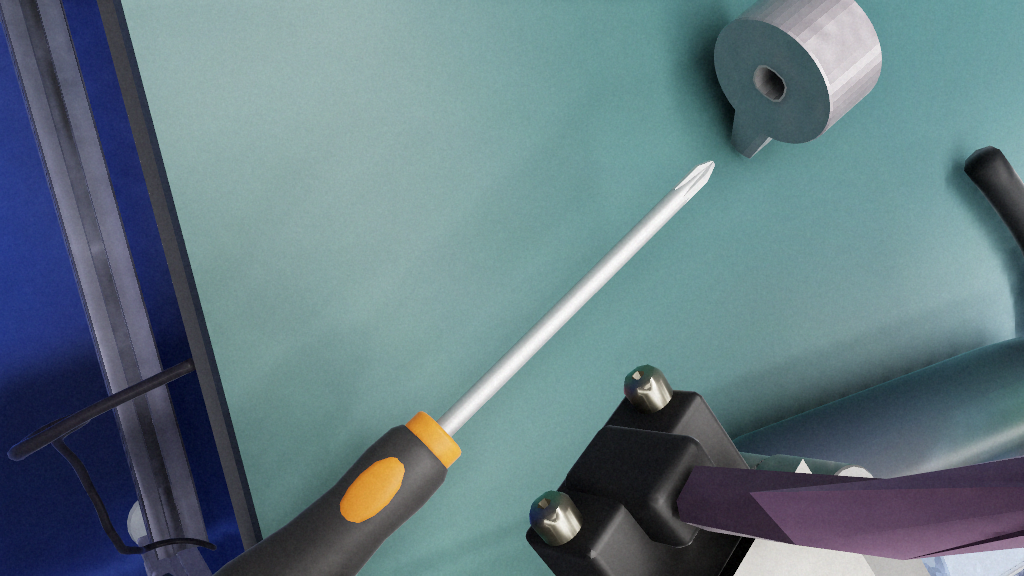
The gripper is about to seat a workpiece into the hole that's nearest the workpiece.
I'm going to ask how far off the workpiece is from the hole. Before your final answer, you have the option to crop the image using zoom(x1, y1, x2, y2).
zoom(580, 0, 940, 360)
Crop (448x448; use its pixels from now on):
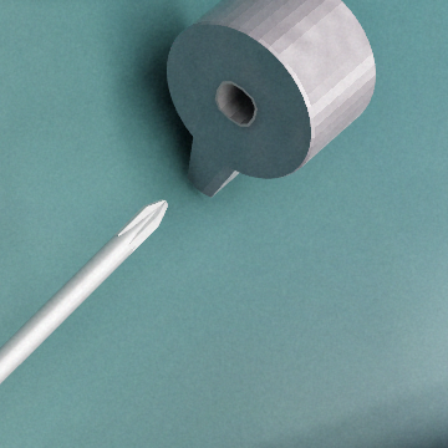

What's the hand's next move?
Tilt the workpiece's back end 4.0° toward the top of the picture and 5.9° nearer to the camera, pivoting on its leading end. Shift the workpiece 5 mm toward the top of the picture and 8 mm further from the camera. Then guide it straight in.
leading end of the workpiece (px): (164, 202)
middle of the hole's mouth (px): (235, 104)
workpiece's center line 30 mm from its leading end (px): (45, 321)
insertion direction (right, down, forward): [0.73, -0.60, 0.33]
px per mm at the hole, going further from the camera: 3.5
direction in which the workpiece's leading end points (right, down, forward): [0.70, -0.68, 0.23]
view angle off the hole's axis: 52.1°
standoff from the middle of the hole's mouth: 30 mm
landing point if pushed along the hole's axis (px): (277, 106)
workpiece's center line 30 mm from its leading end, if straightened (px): (42, 307)
